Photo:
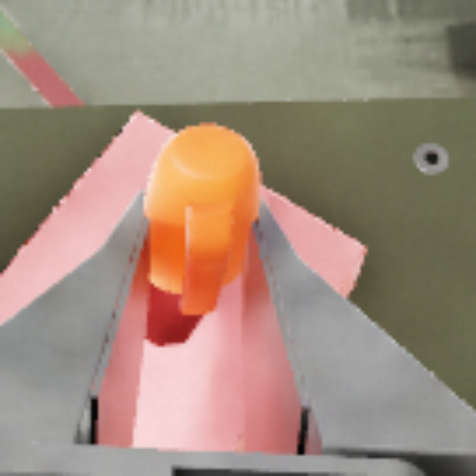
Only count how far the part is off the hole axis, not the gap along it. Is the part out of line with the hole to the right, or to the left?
right
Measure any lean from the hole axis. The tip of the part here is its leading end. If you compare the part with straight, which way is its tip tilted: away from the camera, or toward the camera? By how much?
Away from the camera, 3 degrees
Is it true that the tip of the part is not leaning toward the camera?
Yes
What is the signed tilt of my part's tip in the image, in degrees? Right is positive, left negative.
-4°
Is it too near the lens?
No
